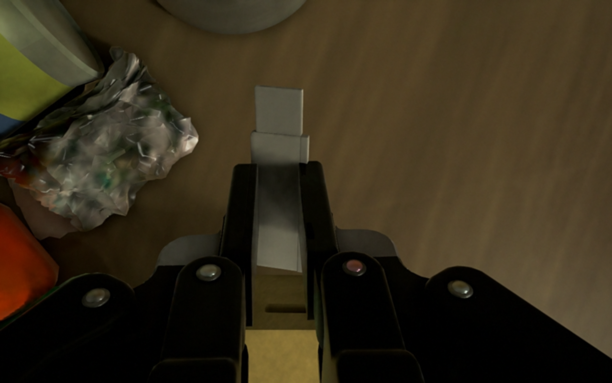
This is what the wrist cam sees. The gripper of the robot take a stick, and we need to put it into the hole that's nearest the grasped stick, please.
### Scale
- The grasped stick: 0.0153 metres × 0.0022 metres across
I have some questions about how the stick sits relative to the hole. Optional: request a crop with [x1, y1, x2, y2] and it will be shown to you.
[70, 53, 400, 383]
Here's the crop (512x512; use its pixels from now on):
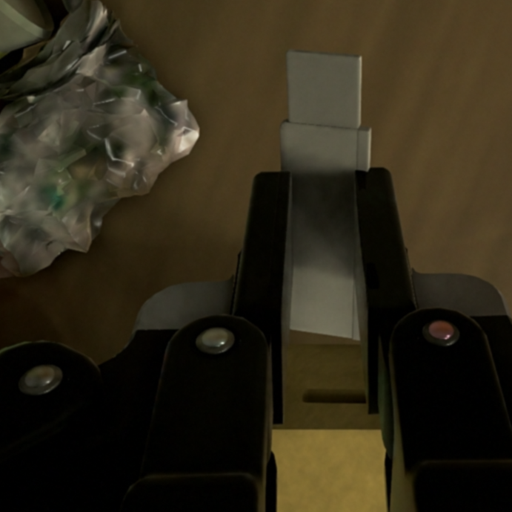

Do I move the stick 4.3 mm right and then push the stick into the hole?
No. Turn the stick 13 degrees counterclockwise, as seen from its rear end. Then make that move, and push it straight in.

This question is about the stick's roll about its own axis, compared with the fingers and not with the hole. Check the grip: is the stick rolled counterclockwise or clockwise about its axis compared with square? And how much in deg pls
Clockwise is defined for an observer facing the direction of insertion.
clockwise, 15 degrees

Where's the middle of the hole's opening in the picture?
[344, 396]

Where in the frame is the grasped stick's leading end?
[324, 332]

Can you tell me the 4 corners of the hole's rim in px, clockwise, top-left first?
[302, 388], [385, 389], [386, 403], [301, 403]

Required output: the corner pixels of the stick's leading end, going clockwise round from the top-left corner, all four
[288, 323], [364, 334], [361, 341], [285, 329]

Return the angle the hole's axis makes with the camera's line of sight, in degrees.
46 degrees

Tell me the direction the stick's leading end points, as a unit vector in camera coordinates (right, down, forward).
[-0.03, 0.86, 0.51]

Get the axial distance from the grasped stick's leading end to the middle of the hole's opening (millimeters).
17.1 mm

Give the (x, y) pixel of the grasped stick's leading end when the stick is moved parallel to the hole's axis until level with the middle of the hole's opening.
[323, 397]
